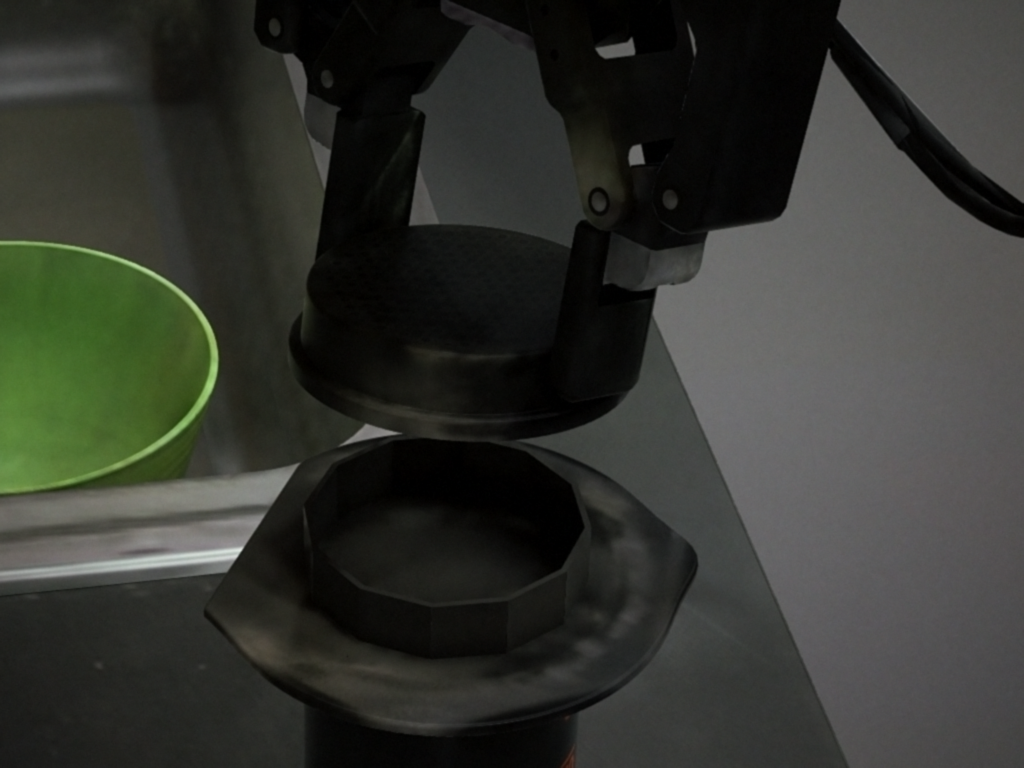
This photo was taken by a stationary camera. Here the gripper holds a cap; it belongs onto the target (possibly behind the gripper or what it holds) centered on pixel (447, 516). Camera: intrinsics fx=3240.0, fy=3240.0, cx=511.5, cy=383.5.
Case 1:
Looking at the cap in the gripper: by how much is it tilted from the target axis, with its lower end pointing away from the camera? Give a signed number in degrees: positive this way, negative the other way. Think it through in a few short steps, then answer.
Lower end at [461, 363]
10 mm back along its center line: [464, 321]
If it were straight, that would be at [462, 325]
The difference has a component of 4.0 px further from the camera
At about 2.66 px/mm, that's 4.0 / 2.66 = 1.5 mm
Its tail end leans asin(1.5 / 10) = 9° that way, so its lower end points nearer to the camera
Answer: -9
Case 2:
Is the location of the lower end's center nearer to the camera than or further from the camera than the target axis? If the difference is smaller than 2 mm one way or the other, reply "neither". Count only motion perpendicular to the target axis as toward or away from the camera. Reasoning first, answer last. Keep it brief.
Lower end at [461, 363], target at [447, 516]
Gap along the axis ≈ 38.7 mm
Pushed straight on, it lands at [457, 507]
Its miss has a component of 9.0 px further from the camera
Scale that way ≈ 2.77 px/mm
Offset = 9.0 / 2.77 = 3.2 mm
Answer: further
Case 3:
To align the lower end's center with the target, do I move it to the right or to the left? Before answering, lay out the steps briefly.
Lower end at [461, 363], target at [447, 516]
Gap along the axis ≈ 38.7 mm
Pushed straight on, it lands at [457, 507]
Its miss has a component of 9.3 px to the right
Scale that way ≈ 4.55 px/mm
Offset = 9.3 / 4.55 = 2.0 mm
Answer: left
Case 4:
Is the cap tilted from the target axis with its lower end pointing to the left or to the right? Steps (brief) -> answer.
Lower end at [461, 363]
10 mm back along its center line: [464, 321]
If it were straight, that would be at [462, 325]
The difference has a component of 1.3 px to the right
At about 4.72 px/mm, that's 1.3 / 4.72 = 0.3 mm
Its tail end leans asin(0.3 / 10) = 2° that way, so its lower end points to the left
Answer: left
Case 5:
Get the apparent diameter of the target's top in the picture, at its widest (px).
286
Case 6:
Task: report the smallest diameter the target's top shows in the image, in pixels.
173
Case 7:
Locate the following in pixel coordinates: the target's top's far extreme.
[450, 431]
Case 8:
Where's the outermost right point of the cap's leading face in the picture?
[635, 373]
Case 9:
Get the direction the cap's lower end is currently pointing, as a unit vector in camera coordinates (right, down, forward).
[-0.06, 0.89, 0.45]
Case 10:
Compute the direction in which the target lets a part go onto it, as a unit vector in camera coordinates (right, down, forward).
[-0.03, 0.82, 0.58]
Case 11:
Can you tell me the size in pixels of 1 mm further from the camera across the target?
2.8
